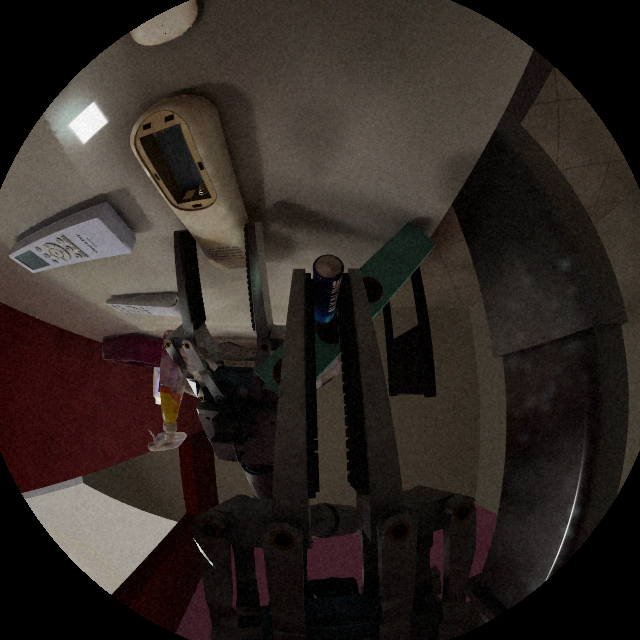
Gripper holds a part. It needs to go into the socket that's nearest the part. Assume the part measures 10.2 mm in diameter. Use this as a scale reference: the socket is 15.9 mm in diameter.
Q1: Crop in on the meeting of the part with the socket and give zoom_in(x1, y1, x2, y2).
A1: zoom_in(280, 270, 380, 370)
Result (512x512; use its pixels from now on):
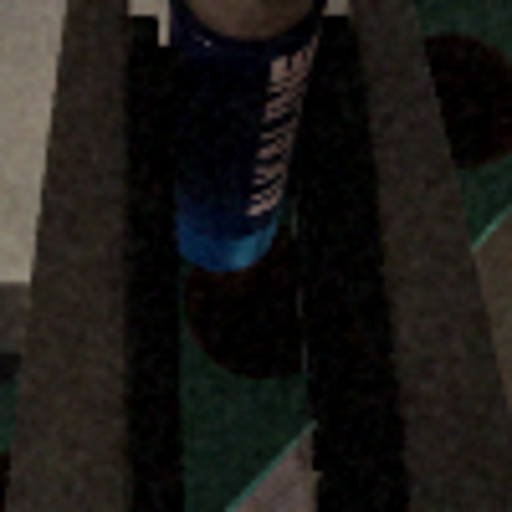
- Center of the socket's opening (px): x=263, y=300
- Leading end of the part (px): x=222, y=223
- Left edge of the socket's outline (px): x=191, y=285
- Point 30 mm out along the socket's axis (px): x=290, y=210
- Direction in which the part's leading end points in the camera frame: [-0.03, 0.33, 0.94]
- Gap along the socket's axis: 16 mm
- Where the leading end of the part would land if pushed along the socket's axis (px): x=216, y=268
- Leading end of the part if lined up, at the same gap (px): x=276, y=258
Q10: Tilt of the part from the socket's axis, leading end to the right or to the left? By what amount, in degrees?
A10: Right, 1 degree
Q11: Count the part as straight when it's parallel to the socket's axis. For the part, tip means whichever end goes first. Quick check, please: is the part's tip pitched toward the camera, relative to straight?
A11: Yes
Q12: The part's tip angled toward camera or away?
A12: toward
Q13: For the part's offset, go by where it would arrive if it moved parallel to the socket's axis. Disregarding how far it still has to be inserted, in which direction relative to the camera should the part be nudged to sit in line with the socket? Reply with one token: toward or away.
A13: toward
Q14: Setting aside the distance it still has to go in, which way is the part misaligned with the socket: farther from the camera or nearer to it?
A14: Farther
